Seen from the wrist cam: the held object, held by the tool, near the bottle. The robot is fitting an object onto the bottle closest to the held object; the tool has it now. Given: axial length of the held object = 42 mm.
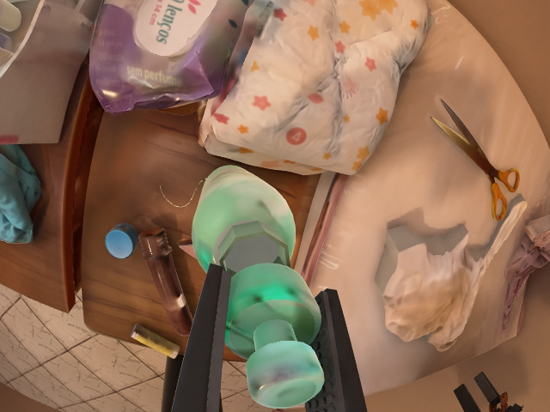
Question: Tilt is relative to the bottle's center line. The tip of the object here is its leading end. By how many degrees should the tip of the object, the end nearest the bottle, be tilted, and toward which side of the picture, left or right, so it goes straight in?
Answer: 4° to the left
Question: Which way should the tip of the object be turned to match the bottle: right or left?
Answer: Left
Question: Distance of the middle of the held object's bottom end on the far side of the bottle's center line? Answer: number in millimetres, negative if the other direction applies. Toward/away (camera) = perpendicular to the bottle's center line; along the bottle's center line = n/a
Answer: 12.4
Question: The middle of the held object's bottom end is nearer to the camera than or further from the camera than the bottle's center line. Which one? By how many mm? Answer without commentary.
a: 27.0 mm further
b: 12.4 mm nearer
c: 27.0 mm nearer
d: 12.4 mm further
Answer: d
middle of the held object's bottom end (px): (265, 301)
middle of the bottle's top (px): (256, 265)
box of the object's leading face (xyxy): [220, 262, 308, 332]
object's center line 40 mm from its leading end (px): (287, 387)
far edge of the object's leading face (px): (277, 330)
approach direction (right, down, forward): [-0.24, -0.22, 0.95]
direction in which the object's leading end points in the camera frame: [-0.17, -0.24, 0.95]
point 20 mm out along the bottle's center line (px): (267, 294)
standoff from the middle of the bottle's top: 6.2 mm
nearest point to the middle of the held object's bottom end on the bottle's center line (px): (259, 273)
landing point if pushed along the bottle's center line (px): (262, 292)
